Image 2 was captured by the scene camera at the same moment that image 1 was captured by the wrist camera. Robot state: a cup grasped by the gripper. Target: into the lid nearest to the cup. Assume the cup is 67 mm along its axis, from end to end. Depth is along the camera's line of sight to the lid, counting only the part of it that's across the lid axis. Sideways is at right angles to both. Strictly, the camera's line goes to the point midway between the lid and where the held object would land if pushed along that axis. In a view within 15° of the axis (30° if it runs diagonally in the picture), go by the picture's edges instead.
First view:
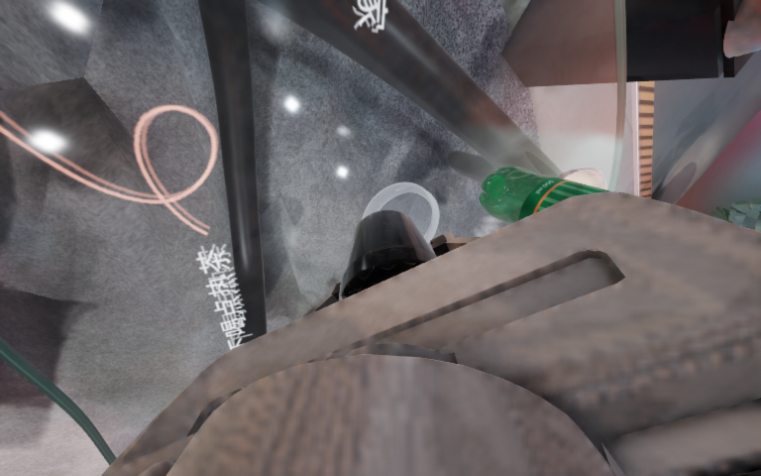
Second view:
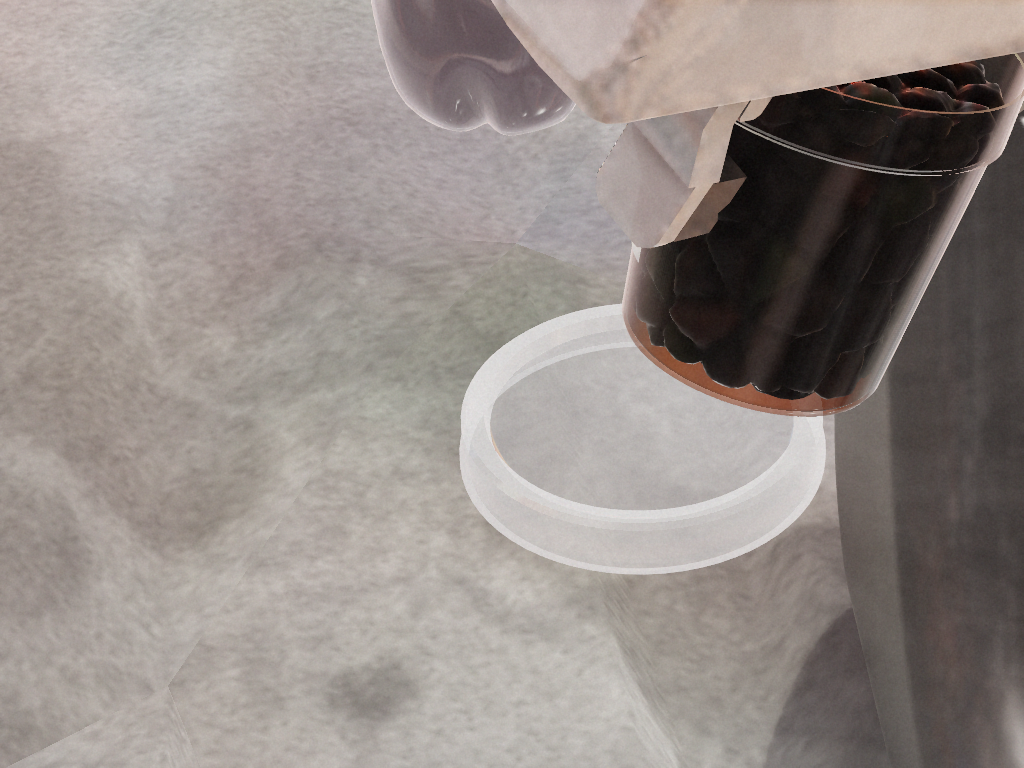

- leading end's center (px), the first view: [385, 238]
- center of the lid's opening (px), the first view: [405, 227]
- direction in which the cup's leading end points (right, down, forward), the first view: [-0.08, -0.55, 0.83]
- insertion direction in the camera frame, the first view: [-0.39, -0.45, 0.80]
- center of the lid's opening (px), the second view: [641, 407]
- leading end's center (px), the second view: [748, 346]
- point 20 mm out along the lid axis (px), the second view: [639, 323]
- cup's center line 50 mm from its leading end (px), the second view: [825, 112]
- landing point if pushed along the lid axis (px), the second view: [748, 383]
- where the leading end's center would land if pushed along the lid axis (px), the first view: [381, 233]

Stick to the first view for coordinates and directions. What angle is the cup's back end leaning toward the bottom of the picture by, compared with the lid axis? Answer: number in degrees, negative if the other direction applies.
16.6

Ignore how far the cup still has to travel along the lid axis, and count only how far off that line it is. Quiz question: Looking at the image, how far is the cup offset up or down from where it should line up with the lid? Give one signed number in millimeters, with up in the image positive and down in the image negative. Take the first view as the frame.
-17.2 mm

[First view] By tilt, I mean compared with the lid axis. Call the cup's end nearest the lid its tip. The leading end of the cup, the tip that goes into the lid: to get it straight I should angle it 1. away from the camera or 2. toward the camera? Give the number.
2

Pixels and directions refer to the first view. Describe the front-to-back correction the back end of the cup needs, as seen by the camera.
Leaning away from the camera

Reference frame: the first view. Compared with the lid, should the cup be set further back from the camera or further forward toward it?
Further back

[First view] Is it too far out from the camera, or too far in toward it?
Too far in toward the camera, 13.2 mm.
